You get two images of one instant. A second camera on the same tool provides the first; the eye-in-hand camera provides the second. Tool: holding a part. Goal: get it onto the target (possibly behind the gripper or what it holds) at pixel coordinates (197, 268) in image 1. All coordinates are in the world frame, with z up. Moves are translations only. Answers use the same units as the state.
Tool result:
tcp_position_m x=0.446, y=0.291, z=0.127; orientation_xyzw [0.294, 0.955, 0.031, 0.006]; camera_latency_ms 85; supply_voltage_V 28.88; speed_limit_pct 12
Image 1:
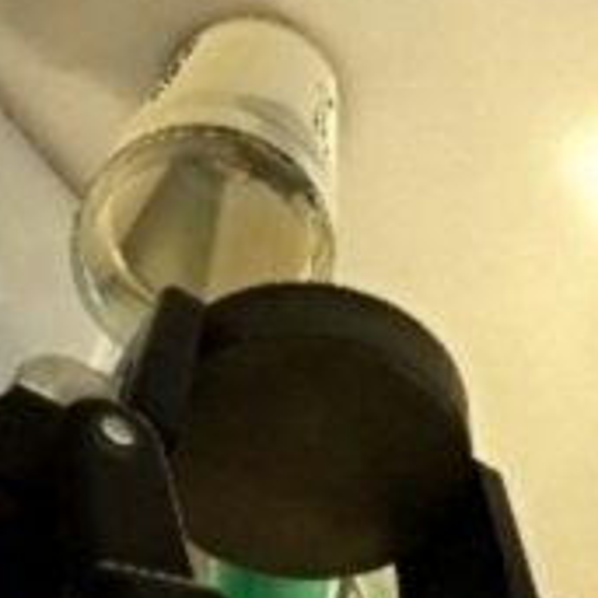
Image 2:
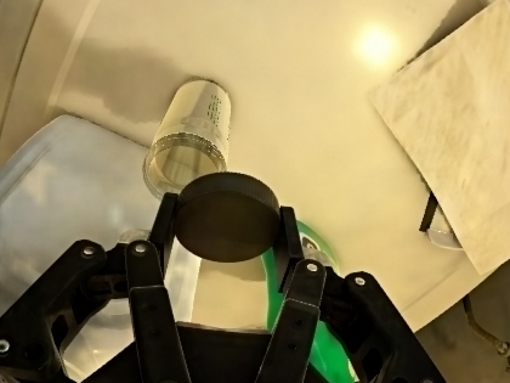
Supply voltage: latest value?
28.88 V
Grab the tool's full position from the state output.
x=0.446, y=0.291, z=0.127
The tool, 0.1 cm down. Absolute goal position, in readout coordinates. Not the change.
x=0.446, y=0.291, z=0.126
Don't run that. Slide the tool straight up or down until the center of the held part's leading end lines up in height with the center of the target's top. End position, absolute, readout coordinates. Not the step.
x=0.446, y=0.291, z=0.108
